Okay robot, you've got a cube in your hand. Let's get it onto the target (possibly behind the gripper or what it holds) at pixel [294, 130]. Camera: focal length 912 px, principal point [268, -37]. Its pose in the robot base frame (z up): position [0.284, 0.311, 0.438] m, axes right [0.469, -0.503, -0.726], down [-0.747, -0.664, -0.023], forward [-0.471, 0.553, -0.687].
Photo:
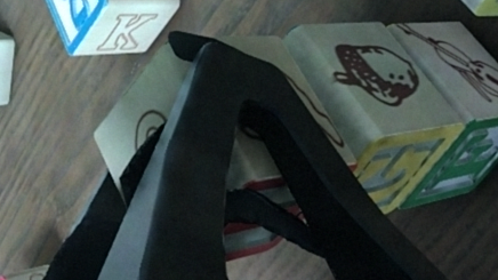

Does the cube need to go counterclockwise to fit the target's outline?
Yes
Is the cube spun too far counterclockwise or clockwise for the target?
Clockwise
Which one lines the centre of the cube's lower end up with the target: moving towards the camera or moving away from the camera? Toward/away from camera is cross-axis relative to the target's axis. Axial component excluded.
Away
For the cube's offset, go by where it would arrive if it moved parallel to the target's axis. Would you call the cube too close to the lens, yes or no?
Yes
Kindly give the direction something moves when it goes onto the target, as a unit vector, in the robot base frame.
[0.00, 0.00, -1.00]
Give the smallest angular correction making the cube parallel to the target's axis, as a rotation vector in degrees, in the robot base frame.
[-2, -4, 0]
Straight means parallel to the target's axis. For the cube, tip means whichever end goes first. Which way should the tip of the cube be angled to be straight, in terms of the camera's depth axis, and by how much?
Toward the camera, 4°
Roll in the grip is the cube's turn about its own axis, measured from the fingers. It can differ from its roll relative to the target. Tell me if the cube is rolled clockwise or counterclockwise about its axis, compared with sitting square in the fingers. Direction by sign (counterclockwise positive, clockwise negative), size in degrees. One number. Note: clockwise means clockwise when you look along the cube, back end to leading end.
1
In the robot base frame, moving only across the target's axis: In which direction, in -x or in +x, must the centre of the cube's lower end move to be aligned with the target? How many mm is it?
0 mm
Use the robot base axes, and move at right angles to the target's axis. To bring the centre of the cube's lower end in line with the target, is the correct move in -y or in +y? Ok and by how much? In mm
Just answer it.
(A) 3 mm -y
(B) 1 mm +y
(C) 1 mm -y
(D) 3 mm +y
D
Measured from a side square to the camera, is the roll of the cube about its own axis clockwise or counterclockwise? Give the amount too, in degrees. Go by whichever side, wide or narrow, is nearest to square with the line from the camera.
Counterclockwise, 30 degrees
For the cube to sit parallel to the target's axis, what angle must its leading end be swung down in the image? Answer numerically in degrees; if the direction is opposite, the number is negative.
-1
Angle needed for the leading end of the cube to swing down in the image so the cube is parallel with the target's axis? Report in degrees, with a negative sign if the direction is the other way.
-1
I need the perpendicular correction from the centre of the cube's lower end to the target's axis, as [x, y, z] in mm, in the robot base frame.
[-0.3, 2.6, 0.0]
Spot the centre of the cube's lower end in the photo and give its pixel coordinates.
[278, 142]
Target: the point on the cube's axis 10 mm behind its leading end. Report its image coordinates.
[242, 147]
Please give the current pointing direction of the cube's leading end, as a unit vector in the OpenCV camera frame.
[0.68, 0.05, 0.73]
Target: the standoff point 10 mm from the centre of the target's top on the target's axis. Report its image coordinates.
[258, 135]
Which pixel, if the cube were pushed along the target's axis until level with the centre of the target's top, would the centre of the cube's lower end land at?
[301, 138]
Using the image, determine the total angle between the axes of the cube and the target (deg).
4 degrees
